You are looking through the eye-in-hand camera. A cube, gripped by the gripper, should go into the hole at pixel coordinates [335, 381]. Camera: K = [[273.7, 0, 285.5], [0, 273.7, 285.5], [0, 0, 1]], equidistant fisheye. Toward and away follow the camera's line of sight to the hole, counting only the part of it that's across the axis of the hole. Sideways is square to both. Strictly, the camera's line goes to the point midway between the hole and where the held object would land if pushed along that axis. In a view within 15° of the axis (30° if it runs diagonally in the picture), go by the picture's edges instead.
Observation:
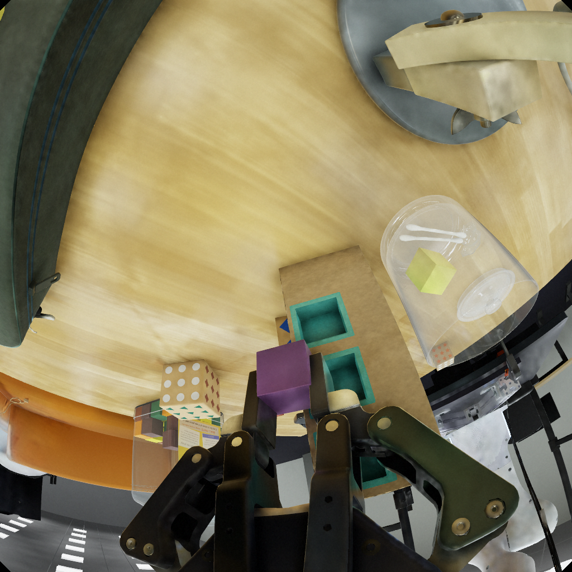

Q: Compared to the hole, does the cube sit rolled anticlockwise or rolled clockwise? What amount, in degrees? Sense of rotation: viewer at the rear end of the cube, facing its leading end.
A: 2 deg clockwise
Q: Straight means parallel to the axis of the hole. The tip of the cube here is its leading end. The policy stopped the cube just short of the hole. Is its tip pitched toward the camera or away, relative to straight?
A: Its tip is pitched toward the camera.
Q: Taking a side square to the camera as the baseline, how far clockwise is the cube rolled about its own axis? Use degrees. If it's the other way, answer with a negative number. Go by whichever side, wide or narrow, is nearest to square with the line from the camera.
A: 26
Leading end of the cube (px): (297, 389)
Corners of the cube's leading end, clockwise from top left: (274, 375), (317, 364), (324, 405), (277, 415)
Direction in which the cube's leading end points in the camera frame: [0.34, 0.70, 0.63]
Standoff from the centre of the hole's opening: 3.4 mm
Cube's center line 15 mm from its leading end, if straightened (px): (290, 379)
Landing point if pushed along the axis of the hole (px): (299, 391)
